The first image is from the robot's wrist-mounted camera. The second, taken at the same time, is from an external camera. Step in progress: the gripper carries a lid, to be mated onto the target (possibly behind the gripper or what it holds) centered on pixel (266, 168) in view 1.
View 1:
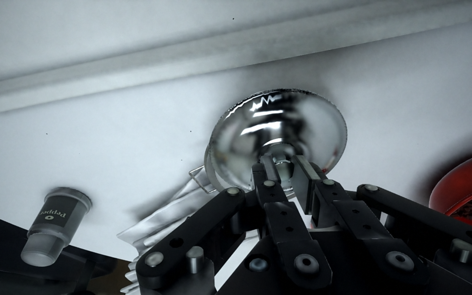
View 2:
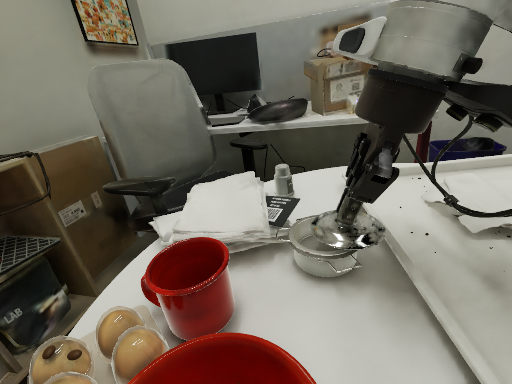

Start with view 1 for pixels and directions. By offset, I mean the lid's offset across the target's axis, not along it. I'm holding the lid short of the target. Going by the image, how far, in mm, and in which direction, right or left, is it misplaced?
10.6 mm, right

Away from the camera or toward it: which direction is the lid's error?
Toward the camera.
